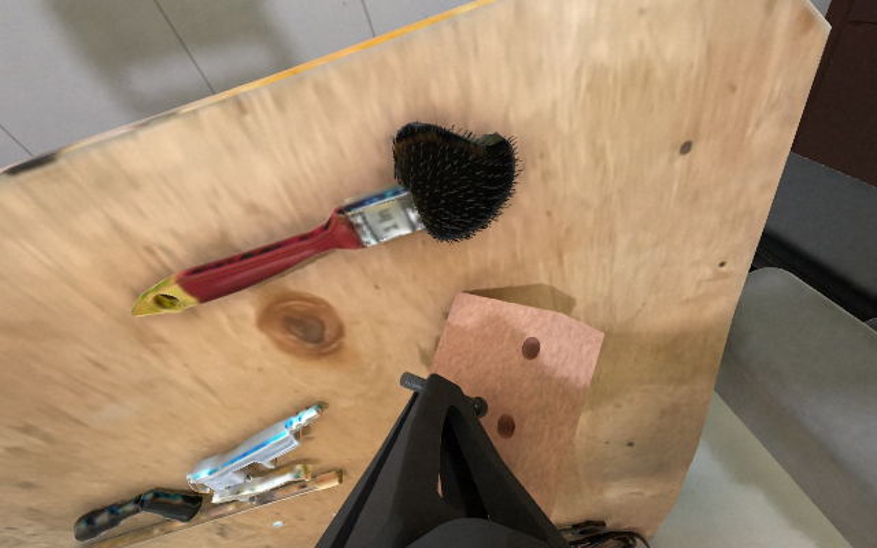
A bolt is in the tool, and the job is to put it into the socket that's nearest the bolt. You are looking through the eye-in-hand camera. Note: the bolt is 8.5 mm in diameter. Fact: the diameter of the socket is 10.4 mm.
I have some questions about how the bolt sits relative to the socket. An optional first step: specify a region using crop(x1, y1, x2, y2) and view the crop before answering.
crop(440, 340, 580, 480)
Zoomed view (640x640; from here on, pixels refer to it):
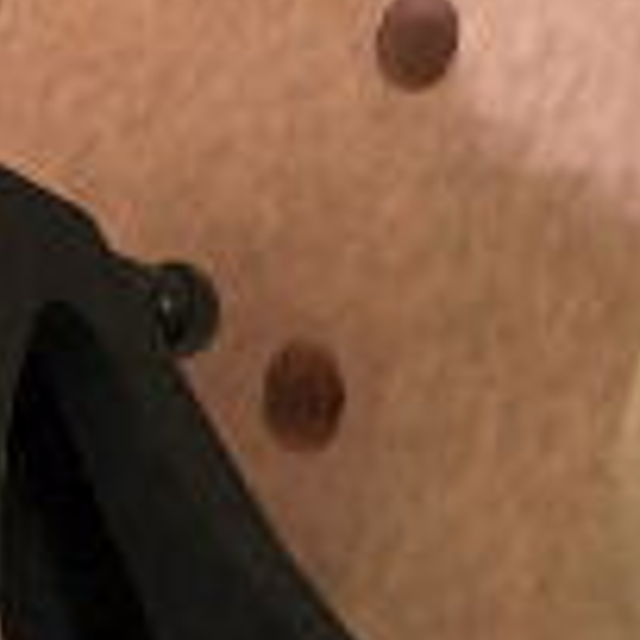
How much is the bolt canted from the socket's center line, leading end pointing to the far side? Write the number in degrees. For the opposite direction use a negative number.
-2
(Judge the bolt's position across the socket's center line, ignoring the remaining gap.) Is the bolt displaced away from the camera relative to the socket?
Yes
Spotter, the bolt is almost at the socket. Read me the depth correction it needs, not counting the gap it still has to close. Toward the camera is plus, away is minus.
+2.7 mm
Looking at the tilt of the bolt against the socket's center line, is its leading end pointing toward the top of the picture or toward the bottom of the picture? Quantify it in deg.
down, 6 degrees
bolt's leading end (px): [196, 318]
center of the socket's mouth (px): [302, 396]
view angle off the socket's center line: 44 degrees
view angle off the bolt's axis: 49 degrees
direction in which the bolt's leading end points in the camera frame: [0.78, 0.44, 0.45]
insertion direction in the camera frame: [0.79, 0.35, 0.51]
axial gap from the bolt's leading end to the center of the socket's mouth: 12.2 mm
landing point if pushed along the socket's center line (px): [288, 339]
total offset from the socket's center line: 5.5 mm
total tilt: 6 degrees
